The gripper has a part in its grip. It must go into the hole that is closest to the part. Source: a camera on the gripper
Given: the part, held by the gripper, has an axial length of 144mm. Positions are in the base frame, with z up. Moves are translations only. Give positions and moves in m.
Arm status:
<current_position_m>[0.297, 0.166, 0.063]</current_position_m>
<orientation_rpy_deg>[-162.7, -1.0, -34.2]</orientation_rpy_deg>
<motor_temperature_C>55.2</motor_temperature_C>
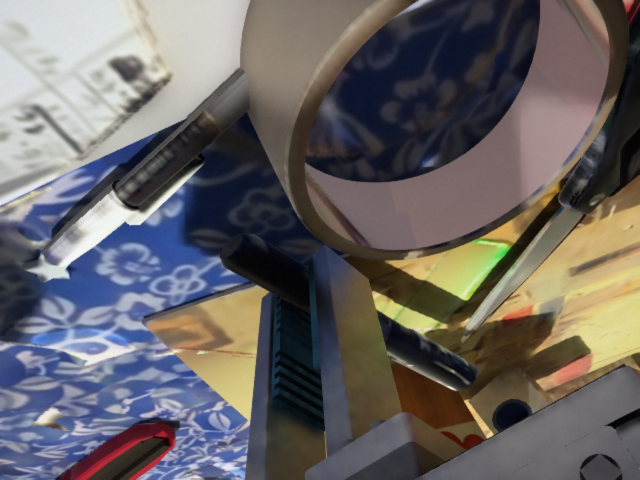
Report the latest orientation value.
[-162.7, -1.0, -34.2]
